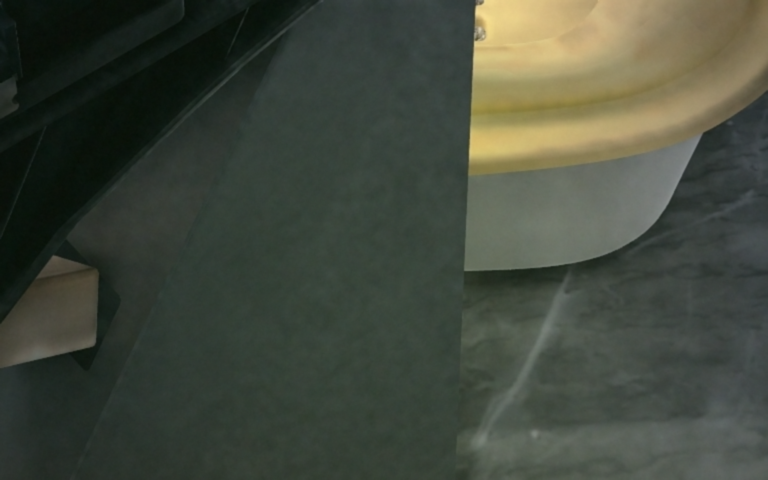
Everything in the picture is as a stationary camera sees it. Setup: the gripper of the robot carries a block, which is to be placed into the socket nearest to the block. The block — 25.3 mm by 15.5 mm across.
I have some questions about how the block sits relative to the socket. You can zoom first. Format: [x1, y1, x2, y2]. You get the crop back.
[0, 140, 320, 460]
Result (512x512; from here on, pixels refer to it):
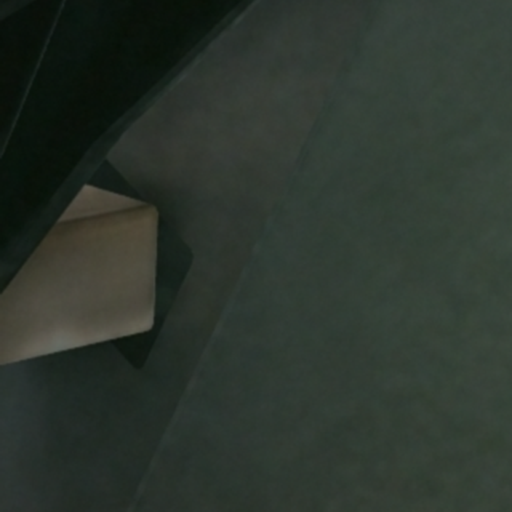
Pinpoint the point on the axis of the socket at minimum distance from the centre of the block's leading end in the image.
[88, 244]
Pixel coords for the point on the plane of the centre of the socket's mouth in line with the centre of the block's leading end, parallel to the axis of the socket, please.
[100, 244]
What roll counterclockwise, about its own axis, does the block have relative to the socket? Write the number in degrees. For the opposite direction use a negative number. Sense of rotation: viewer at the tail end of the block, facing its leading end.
25
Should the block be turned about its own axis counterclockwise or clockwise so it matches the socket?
Clockwise
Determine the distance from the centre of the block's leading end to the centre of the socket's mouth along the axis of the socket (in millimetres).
2.2 mm
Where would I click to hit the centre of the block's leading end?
[86, 245]
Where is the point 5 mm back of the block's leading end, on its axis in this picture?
[55, 251]
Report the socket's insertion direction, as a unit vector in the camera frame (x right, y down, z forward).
[0.65, -0.05, 0.76]
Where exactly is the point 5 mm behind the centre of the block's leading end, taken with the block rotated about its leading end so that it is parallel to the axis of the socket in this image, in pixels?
[54, 248]
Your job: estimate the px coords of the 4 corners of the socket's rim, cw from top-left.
[65, 115], [196, 254], [139, 373], [12, 233]
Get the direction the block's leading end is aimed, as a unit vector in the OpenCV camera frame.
[0.64, -0.14, 0.76]
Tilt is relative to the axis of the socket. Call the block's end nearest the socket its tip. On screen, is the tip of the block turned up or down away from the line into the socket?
up
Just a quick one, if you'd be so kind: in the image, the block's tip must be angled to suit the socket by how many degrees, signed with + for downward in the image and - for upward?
+5°
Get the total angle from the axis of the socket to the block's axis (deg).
5°
